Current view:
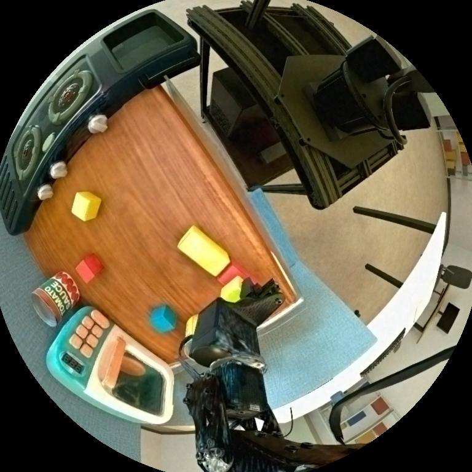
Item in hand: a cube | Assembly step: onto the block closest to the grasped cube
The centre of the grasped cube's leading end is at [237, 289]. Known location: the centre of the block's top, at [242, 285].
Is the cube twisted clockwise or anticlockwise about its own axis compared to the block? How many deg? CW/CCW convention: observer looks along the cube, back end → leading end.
clockwise, 3 degrees

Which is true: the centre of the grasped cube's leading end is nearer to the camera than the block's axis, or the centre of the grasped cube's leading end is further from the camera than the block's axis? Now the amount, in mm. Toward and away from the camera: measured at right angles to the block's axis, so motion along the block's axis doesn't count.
nearer, 2 mm

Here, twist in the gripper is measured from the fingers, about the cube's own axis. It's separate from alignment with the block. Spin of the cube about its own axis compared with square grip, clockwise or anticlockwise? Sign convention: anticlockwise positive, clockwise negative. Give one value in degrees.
-1
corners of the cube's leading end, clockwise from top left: [220, 288], [238, 274], [254, 289], [236, 302]
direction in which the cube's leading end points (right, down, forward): [0.01, -0.22, 0.97]
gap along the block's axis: 9 mm
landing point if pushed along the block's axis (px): [236, 285]
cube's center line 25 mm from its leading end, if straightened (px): [241, 301]
